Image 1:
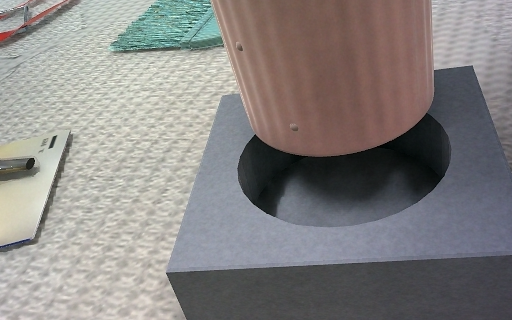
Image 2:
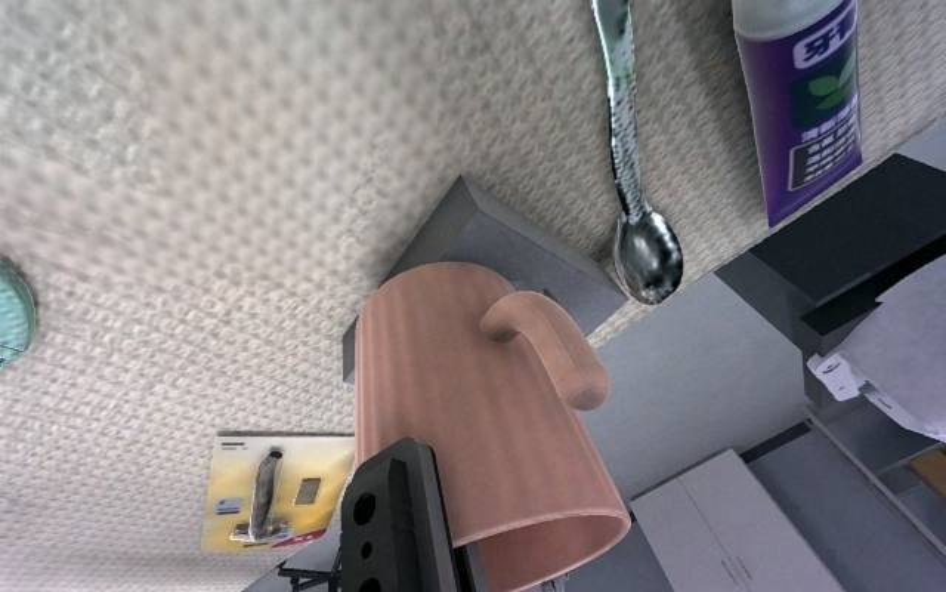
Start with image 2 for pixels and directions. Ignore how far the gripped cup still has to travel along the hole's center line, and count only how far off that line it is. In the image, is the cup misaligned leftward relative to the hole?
Yes
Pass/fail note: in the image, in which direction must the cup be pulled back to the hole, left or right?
Right
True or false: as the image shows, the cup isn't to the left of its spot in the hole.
False
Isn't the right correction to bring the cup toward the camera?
No
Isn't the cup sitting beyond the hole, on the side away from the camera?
No
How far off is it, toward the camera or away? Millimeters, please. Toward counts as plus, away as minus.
+24.9 mm
